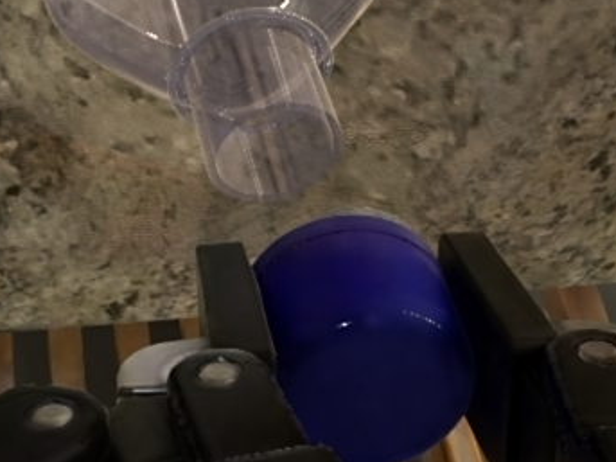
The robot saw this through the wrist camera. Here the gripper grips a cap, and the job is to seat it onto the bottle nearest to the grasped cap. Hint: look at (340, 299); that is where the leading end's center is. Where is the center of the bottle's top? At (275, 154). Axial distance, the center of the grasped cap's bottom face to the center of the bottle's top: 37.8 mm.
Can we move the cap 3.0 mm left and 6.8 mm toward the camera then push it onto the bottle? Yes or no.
No. That move goes the wrong way. Swing the cap's tail end 16° away from the camera, pivoting on its leading end. Move the cap 3.0 mm left and 6.8 mm away from the camera. Then guide it straight on.
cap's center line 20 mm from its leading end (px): (367, 391)
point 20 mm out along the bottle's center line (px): (302, 240)
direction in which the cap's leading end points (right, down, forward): [-0.10, -0.50, 0.86]
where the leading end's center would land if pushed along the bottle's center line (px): (283, 124)
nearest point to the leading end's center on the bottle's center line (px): (329, 328)
